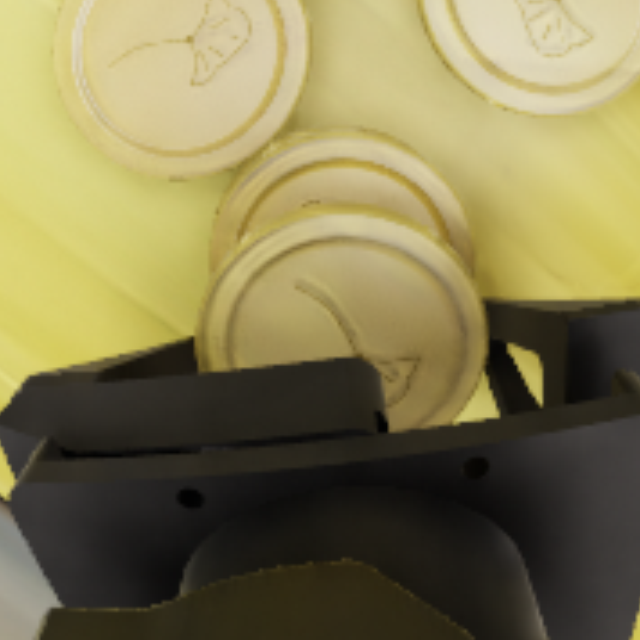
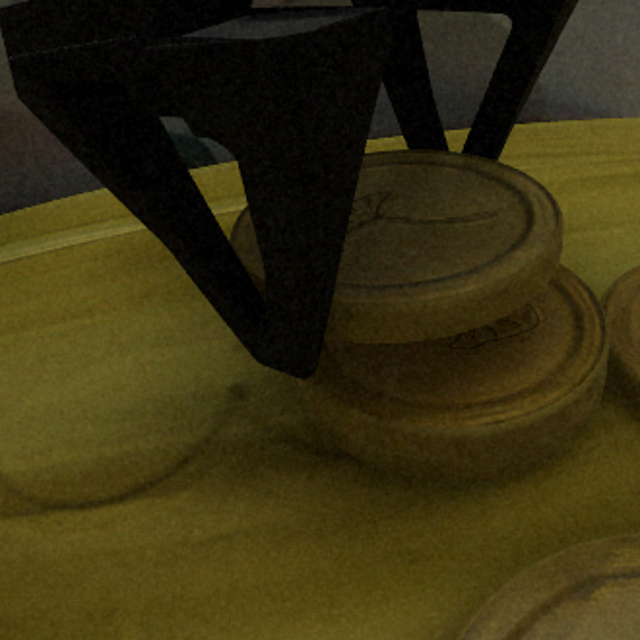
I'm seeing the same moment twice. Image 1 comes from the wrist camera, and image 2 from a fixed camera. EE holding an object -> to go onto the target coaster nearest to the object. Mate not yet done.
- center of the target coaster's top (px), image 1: (342, 268)
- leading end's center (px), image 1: (341, 338)
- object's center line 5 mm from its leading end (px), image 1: (342, 346)
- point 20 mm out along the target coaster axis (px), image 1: (343, 294)
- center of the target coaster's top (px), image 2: (449, 311)
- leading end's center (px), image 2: (397, 242)
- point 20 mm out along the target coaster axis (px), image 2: (449, 240)
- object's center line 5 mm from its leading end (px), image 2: (395, 223)
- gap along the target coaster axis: 15 mm
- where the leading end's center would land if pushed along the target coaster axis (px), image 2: (400, 291)
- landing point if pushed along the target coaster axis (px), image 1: (341, 317)

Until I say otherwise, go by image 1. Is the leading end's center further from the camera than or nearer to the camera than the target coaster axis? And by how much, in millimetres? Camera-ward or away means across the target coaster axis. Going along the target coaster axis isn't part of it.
further, 15 mm

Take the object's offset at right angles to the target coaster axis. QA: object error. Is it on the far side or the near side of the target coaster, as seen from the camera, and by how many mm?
Far side, 15 mm

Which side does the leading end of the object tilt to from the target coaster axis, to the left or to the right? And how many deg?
left, 1°
